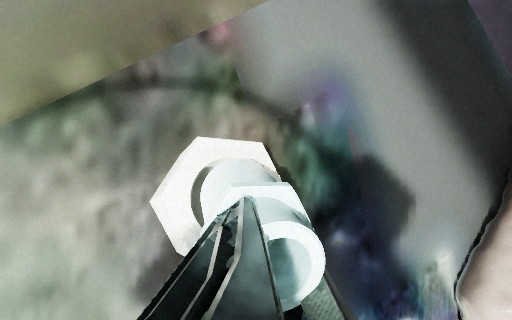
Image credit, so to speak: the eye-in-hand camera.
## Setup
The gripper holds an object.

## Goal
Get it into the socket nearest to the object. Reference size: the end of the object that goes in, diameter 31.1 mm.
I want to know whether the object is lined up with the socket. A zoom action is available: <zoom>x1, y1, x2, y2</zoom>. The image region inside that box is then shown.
<zoom>120, 40, 400, 320</zoom>
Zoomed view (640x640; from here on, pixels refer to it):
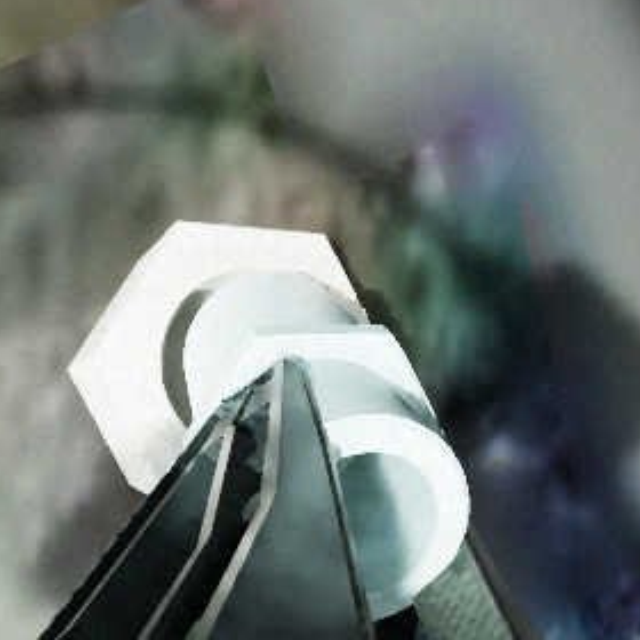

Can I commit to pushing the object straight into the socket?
No. Tilt the object's back end 19° up in the image and 13° away from the camera, pivoting on its leading end. Then slide it straight in.
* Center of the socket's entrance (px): (253, 360)
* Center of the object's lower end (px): (269, 354)
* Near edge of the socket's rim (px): (161, 378)
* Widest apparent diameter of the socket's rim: 187 px
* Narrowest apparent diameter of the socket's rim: 176 px
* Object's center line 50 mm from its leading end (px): (338, 480)
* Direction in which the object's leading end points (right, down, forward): [-0.22, -0.21, 0.95]
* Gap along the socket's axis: 8.7 mm
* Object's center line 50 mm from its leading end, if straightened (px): (401, 328)
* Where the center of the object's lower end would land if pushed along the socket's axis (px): (254, 357)
